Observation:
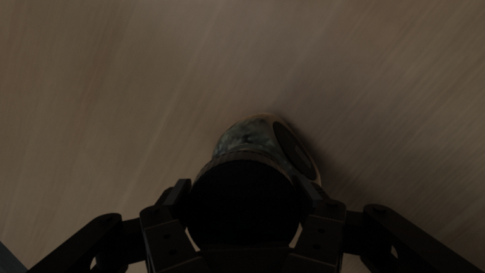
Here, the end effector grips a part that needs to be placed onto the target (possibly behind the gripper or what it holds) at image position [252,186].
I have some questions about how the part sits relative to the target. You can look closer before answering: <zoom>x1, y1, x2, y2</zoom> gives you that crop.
<zoom>160, 83, 350, 273</zoom>
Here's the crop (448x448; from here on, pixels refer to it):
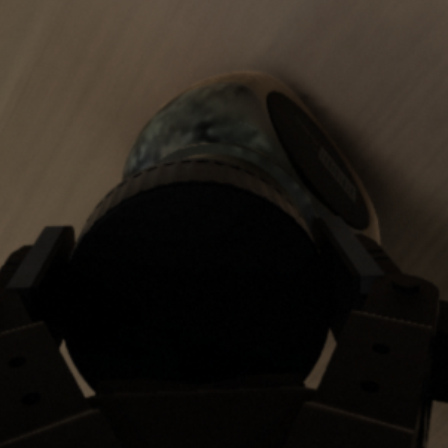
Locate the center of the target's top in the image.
[218, 244]
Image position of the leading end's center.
[195, 275]
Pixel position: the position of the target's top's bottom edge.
[217, 339]
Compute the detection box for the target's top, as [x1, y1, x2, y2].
[124, 143, 324, 341]
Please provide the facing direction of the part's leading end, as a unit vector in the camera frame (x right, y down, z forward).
[-0.02, -0.18, 0.98]
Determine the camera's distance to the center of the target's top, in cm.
17.4 cm
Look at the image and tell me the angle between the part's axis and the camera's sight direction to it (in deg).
25
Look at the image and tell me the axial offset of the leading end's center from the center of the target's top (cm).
2.2
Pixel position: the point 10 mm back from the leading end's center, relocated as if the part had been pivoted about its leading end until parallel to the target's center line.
[182, 292]
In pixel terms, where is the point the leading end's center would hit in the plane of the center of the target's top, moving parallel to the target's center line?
[218, 244]
